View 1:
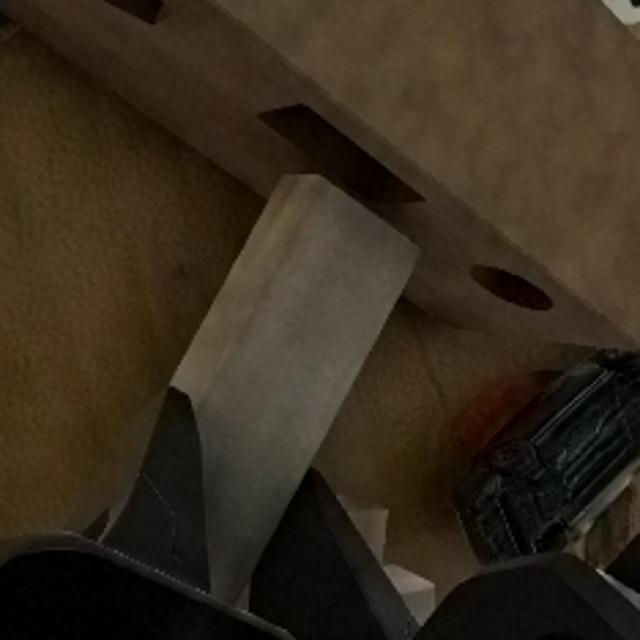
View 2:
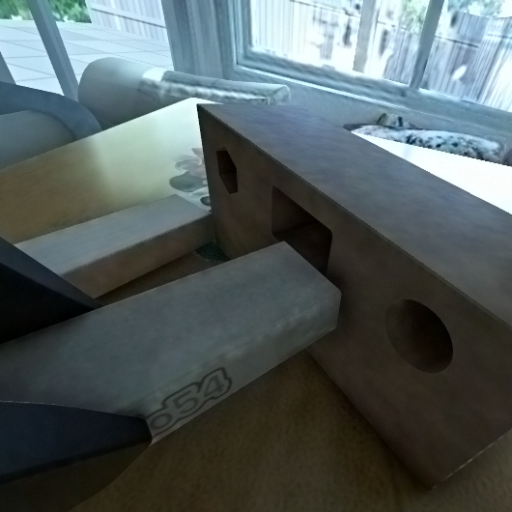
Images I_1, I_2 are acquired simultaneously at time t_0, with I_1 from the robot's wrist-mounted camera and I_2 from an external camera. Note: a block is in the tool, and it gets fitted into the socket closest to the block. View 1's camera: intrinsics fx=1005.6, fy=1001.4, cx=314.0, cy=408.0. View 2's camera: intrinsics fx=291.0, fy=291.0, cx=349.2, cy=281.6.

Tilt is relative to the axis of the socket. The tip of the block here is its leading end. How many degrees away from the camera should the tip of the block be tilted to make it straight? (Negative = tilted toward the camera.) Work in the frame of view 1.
3°
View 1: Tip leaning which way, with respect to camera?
Toward the camera.
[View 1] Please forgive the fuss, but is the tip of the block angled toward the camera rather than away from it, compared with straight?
Yes
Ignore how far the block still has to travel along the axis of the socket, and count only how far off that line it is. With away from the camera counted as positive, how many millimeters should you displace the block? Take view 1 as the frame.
-12.7 mm
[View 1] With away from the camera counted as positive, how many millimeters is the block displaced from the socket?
12.7 mm
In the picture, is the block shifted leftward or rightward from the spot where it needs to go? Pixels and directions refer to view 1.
It's shifted rightward.
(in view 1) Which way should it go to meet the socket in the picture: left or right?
Left
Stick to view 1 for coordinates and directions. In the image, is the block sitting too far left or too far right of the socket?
Right
